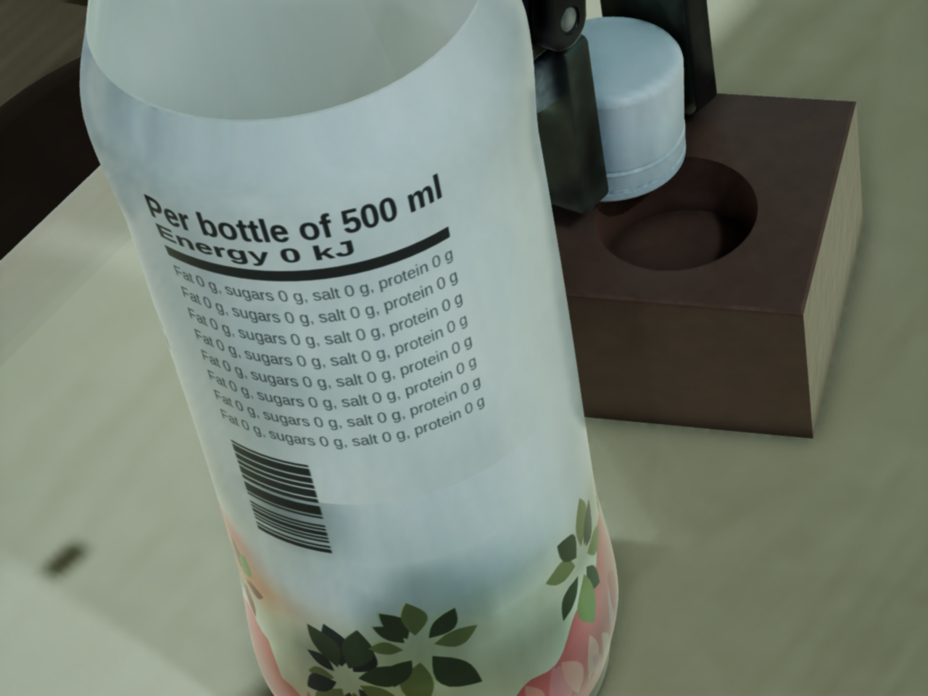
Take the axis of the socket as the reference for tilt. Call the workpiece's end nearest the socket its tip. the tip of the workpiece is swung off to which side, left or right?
left
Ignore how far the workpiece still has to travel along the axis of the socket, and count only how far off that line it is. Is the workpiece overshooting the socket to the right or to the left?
left
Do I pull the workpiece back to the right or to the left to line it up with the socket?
right
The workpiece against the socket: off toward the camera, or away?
away
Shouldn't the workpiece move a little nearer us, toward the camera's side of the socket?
Yes
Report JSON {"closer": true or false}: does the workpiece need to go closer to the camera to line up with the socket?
{"closer": true}
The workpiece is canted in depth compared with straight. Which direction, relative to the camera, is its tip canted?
Toward the camera
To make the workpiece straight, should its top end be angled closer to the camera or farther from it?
It should be angled closer to the camera.
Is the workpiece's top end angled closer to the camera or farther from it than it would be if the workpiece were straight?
It's angled farther from the camera.
